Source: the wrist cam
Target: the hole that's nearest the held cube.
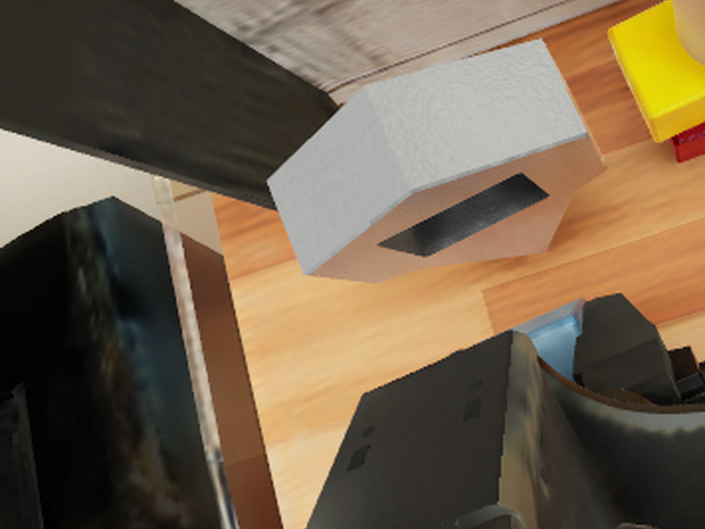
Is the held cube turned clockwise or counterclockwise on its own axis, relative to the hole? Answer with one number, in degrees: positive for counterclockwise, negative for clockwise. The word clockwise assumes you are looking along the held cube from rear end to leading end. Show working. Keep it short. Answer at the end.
Across its leading end, its midline runs from [458, 356] to [579, 302]
Matched to the hole, that would run from [457, 356] to [579, 302]
So it's rolled about 1° counterclockwise
So: 1
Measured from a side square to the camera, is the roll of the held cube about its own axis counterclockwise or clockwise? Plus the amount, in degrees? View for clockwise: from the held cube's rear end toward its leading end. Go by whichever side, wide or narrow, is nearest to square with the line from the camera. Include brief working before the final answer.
Across its leading end, its midline runs from [458, 356] to [579, 302]
Square to the camera, that would run from [456, 358] to [579, 301]
So it's rolled about 13° counterclockwise
So: counterclockwise, 13 degrees
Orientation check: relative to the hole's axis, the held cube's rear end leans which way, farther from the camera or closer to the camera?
farther
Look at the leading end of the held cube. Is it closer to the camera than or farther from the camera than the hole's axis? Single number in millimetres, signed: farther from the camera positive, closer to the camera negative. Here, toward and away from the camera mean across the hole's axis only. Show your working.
Leading end at [518, 329], hole at [469, 218]
Gap along the axis ≈ 26.7 mm
Pushed straight in, it lands at [471, 223]
Its miss has a component of 4.9 px farther from the camera
Scale that way ≈ 1.0 px/mm
Offset = 4.9 / 1.0 = 4.9 mm
So: 4.9
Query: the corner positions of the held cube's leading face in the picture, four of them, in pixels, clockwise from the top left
[442, 370], [471, 343], [584, 293], [573, 313]
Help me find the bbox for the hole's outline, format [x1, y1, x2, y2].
[374, 171, 550, 257]
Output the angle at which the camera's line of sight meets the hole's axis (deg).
77 degrees
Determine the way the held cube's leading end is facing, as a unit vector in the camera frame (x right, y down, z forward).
[-0.41, -0.91, 0.01]
